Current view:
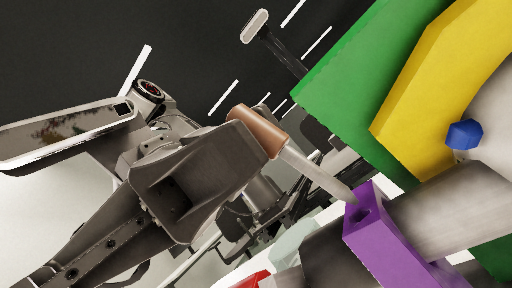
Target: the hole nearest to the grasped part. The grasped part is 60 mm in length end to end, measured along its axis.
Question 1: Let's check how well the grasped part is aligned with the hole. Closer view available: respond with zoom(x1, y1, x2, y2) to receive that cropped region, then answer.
zoom(280, 110, 410, 240)
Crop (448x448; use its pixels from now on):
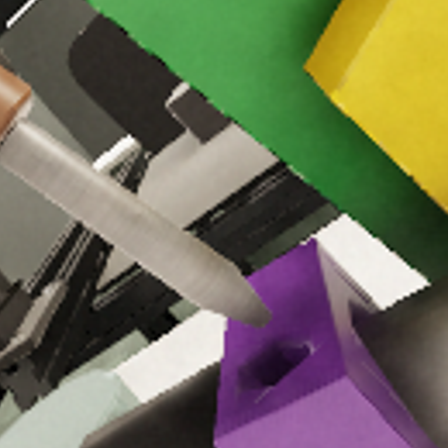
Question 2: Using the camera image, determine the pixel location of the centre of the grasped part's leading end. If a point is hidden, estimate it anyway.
(266, 321)
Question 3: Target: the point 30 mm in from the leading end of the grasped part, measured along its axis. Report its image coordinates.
(35, 156)
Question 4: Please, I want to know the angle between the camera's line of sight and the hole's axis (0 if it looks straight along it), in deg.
69 deg
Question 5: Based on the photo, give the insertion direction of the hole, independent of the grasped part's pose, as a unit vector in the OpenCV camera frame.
[0.63, 0.76, -0.18]
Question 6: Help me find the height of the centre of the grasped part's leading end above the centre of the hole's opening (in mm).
2 mm
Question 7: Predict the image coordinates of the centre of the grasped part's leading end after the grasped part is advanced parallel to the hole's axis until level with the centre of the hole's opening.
(282, 339)
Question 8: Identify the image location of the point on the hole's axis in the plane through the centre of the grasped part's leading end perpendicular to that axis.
(256, 341)
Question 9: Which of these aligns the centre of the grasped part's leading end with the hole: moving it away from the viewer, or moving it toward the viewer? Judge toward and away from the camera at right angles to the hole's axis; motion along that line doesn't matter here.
toward
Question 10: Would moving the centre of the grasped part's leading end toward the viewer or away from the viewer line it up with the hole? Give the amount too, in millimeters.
toward, 3 mm
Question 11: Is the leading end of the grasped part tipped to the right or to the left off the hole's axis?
right
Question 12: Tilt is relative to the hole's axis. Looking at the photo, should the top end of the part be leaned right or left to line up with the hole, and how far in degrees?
Right, 14°
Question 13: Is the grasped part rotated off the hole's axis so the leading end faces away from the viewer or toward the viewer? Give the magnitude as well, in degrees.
0 deg
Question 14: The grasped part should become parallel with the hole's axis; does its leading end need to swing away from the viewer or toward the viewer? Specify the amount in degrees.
0 deg
